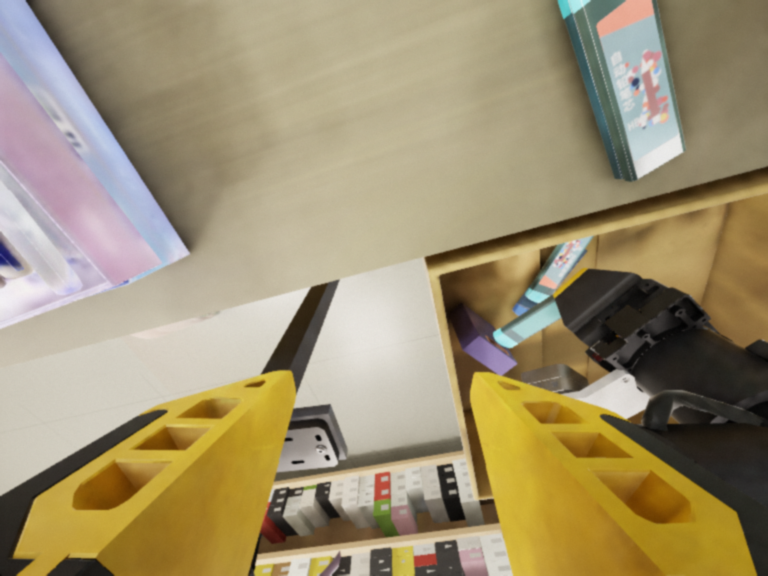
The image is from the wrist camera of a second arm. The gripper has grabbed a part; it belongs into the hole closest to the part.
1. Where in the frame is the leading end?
[499, 342]
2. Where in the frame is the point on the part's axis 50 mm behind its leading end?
[536, 319]
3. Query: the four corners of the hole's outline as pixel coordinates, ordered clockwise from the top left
[487, 336], [504, 349], [508, 354], [489, 341]
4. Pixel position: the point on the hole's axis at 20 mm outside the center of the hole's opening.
[510, 334]
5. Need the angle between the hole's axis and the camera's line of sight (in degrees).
77°
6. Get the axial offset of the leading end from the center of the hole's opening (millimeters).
4 mm
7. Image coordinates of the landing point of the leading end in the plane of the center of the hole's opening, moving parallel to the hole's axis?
[496, 344]
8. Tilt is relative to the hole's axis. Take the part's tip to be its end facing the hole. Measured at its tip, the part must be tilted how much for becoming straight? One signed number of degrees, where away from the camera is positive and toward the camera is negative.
-8°
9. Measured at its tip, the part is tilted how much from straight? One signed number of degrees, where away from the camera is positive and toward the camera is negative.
+8°
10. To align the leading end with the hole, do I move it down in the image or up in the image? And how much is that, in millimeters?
Down, 2 mm
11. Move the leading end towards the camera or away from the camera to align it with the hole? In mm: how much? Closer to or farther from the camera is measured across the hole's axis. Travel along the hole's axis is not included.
Hard to tell from this view: somewhere between 16 mm towards and 6 mm away. I'd look again from closer, or from another side.
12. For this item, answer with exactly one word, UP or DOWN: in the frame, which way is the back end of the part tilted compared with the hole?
DOWN
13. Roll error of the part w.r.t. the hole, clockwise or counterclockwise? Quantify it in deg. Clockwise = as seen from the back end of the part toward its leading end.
Counterclockwise, 4°
